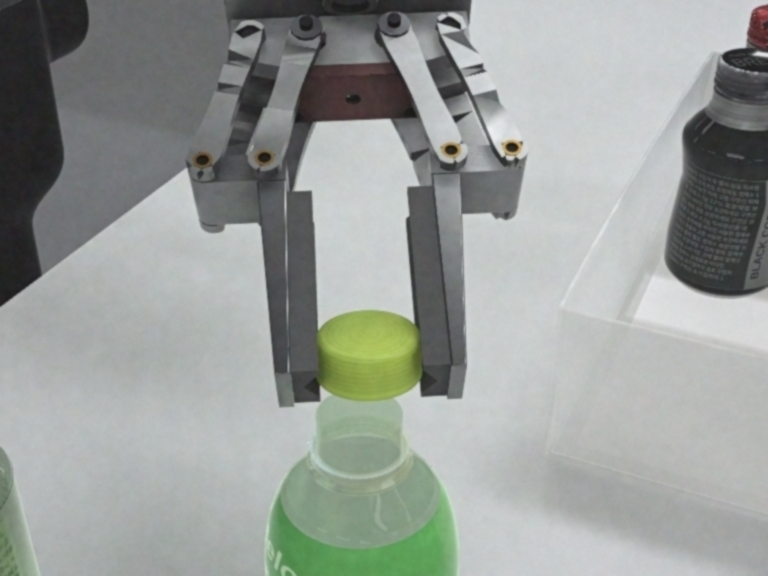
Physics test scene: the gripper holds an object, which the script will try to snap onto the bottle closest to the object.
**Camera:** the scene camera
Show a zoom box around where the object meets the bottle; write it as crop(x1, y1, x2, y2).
crop(270, 240, 490, 460)
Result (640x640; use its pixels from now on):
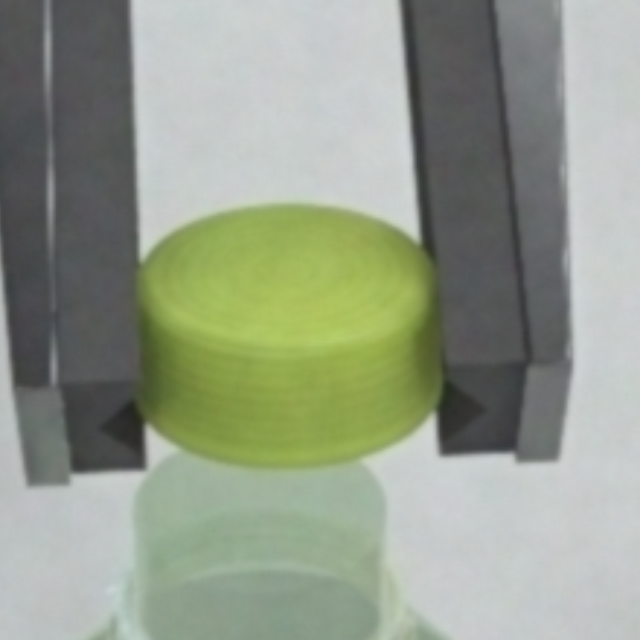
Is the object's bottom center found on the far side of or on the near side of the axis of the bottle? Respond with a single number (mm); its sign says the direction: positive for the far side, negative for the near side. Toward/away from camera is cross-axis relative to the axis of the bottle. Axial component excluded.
+1.8
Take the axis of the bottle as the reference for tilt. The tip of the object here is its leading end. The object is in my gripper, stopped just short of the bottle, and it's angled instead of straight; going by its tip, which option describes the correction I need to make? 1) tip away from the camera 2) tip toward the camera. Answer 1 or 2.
1
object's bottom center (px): (287, 384)
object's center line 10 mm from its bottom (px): (285, 297)
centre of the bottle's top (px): (259, 508)
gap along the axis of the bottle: 14.2 mm
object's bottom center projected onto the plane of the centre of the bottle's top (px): (289, 497)
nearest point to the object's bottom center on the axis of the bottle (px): (257, 395)
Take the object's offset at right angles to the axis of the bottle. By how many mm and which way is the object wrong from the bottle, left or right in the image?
3.0 mm right
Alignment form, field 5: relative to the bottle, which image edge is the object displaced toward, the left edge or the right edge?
Right edge
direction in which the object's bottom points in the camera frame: [0.01, 0.89, 0.47]
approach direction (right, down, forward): [0.00, 0.84, 0.54]
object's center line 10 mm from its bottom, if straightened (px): (286, 302)
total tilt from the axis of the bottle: 5°
